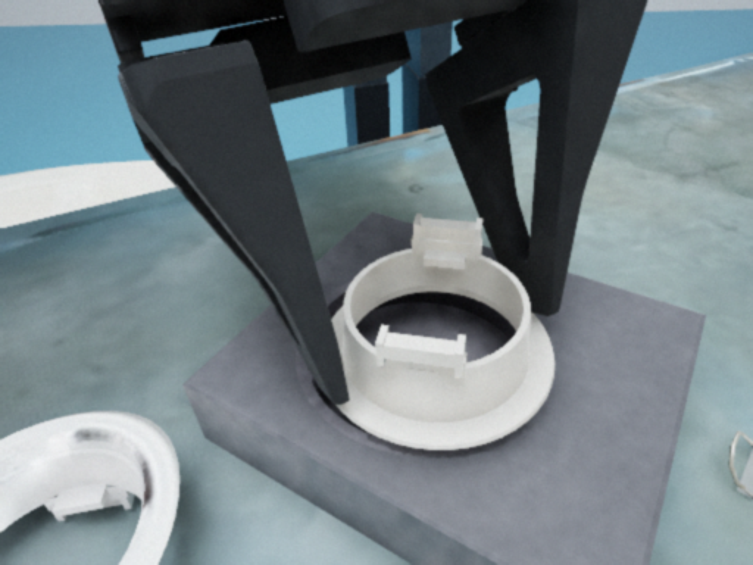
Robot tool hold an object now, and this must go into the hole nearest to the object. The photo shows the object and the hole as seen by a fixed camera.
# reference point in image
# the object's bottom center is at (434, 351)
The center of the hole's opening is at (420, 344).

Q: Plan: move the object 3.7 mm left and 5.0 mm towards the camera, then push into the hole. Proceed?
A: No. That move goes the wrong way. Shift the object 3.7 mm left and 5.0 mm away from the camera. Then guide it straight in.

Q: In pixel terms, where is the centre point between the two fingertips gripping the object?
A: (444, 351)

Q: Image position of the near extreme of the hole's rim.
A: (416, 444)

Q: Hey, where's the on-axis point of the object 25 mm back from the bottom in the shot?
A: (436, 279)

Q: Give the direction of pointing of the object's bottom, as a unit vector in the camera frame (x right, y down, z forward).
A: [0.05, 0.77, 0.64]

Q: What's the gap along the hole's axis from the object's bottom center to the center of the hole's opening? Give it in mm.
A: 3.0 mm

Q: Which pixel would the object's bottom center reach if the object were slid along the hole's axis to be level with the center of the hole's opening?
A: (434, 358)

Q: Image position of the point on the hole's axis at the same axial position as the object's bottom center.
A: (421, 337)

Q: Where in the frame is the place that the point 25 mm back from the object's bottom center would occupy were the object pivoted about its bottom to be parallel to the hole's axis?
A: (437, 280)
